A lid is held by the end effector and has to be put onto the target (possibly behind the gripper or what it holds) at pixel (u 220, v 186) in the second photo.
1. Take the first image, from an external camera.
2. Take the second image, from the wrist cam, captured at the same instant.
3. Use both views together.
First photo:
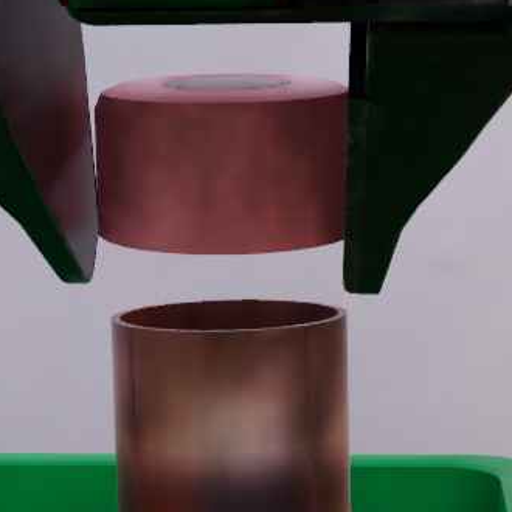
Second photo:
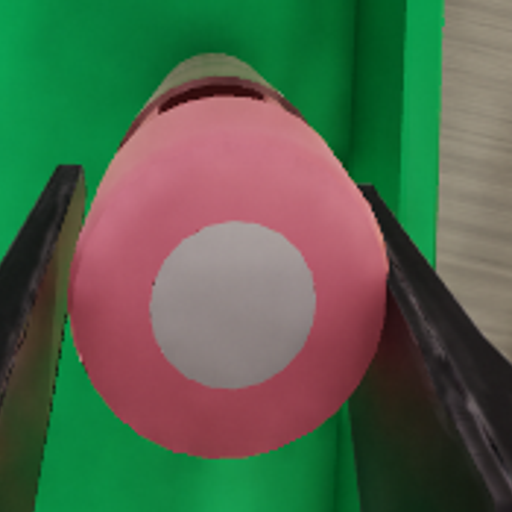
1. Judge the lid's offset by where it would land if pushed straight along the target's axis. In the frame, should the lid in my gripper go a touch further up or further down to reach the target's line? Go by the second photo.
up
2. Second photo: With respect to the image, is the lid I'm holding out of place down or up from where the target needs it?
down
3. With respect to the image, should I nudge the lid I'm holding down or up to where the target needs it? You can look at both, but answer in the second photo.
up
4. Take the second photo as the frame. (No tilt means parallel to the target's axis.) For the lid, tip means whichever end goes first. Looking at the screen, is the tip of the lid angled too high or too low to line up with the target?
Too high
